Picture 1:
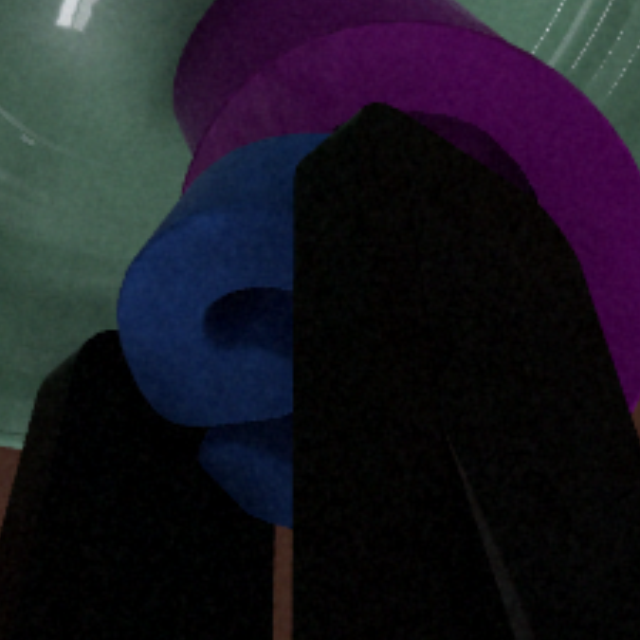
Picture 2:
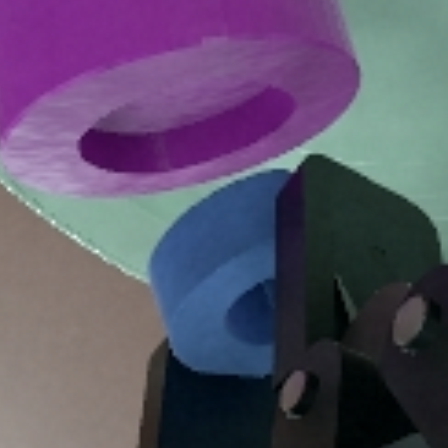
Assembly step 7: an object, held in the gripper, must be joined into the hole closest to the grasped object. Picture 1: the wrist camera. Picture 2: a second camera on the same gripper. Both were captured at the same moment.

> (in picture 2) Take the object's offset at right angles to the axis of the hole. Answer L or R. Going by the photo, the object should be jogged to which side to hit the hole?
L

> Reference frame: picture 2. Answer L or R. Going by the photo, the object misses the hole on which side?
R

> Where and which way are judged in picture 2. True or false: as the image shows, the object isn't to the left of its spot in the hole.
True

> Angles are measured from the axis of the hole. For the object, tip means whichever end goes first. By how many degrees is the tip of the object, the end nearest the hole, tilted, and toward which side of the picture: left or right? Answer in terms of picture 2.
5.9° to the left

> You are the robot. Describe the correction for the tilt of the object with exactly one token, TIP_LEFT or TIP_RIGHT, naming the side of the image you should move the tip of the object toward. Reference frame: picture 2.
TIP_RIGHT

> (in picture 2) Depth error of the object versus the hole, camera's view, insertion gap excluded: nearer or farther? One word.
farther

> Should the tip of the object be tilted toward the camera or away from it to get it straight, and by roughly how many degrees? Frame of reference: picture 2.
Toward the camera, 22.6°

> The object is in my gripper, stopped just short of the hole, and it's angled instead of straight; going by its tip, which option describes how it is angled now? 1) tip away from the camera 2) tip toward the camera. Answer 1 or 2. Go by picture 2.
1

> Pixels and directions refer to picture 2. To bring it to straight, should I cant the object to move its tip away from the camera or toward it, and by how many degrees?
Tip toward the camera, 22.6°
